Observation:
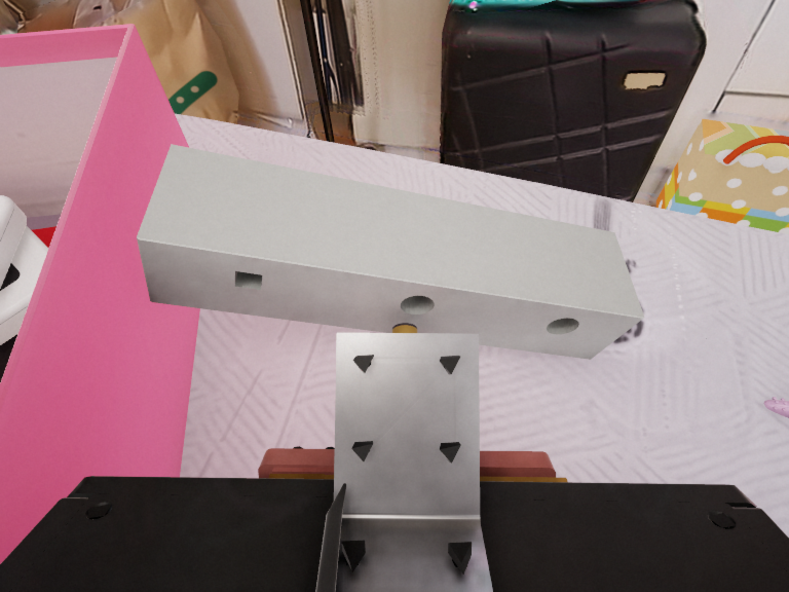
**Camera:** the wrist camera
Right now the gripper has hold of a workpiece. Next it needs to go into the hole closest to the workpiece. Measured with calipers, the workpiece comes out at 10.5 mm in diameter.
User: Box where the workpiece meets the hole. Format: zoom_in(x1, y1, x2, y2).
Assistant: zoom_in(340, 250, 450, 360)
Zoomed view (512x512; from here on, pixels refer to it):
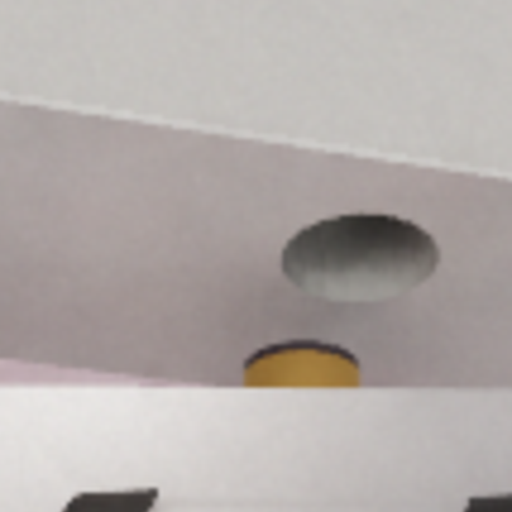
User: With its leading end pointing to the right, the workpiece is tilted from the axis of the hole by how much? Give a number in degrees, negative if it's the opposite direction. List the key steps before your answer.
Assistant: Leading end at (301, 366)
10 mm back along its center line: (302, 468)
If it were straight, that would be at (304, 466)
The difference has a component of 1.9 px to the left
At about 11.65 px/mm, that's 1.9 / 11.65 = 0.2 mm
Its rear end leans asin(0.2 / 10) = 1° that way, so its leading end points to the right
Answer: 1
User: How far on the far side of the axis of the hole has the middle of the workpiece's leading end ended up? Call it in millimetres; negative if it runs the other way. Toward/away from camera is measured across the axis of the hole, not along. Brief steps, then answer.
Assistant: Leading end at (301, 366), hole at (359, 258)
Gap along the axis ≈ 4.8 mm
Pushed straight in, it lands at (300, 320)
Its miss has a component of 58.9 px further from the camera
Scale that way ≈ 6.17 px/mm
Offset = 58.9 / 6.17 = 9.5 mm
Answer: 9.5
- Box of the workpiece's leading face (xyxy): [242, 337, 360, 393]
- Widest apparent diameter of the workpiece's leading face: 118 px
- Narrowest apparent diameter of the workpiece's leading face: 56 px
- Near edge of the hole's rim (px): (359, 213)
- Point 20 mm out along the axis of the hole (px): (369, 464)
